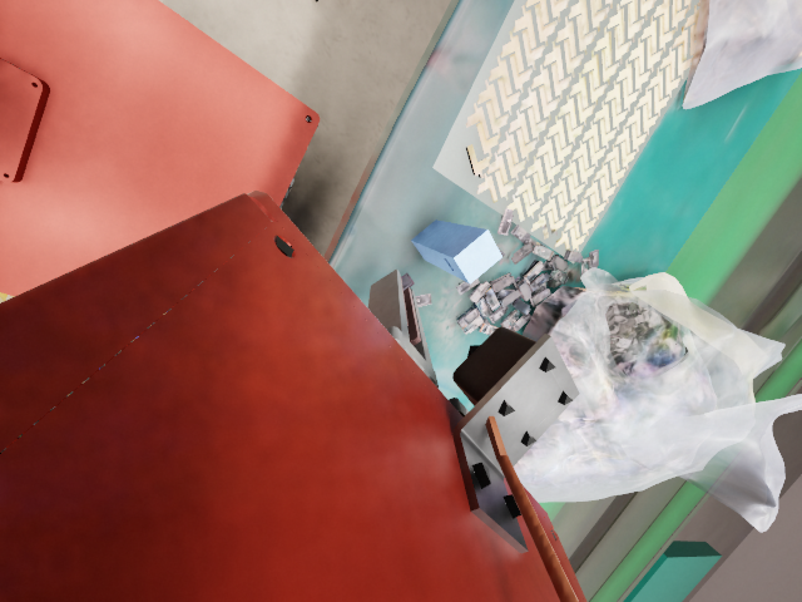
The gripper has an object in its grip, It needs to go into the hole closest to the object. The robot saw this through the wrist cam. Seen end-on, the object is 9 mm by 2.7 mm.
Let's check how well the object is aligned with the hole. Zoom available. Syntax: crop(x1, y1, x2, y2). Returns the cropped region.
crop(390, 180, 520, 310)
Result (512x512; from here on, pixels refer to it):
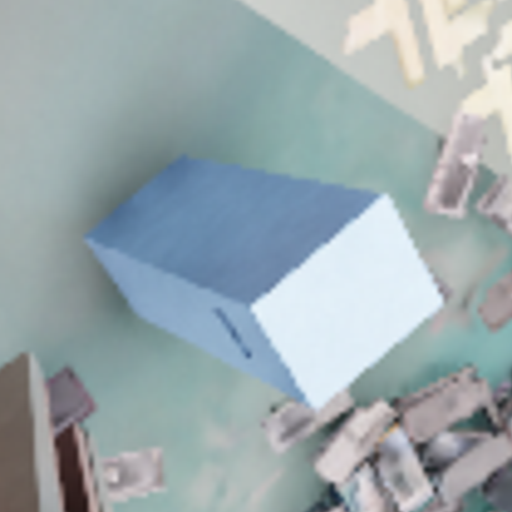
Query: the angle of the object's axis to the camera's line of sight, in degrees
85°
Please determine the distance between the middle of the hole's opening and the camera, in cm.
18.8 cm
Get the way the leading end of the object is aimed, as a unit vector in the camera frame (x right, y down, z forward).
[0.78, -0.62, 0.00]
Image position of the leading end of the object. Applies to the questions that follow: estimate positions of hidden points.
(84, 386)
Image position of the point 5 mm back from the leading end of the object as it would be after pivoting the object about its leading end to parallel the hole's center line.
(60, 406)
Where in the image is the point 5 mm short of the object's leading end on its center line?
(60, 405)
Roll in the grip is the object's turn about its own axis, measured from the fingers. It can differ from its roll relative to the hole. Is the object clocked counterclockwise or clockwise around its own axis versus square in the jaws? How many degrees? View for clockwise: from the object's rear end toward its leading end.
Can't tell exactly from this view: probably between 45° clockwise and 3° clockwise. A closer look or another angle would help.
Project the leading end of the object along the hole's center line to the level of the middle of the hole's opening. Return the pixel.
(197, 291)
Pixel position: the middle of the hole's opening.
(232, 332)
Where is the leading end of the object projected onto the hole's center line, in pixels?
(119, 427)
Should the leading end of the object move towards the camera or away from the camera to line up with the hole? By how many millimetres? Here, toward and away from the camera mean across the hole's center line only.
Unclear from this view: somewhere between 3 mm towards and 11 mm away. I'd look again from closer, or from another side.
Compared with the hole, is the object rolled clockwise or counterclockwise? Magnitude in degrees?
Hard to tell from this view: probably between 33° clockwise and 8° counterclockwise. I'd look again from closer, or from another side.
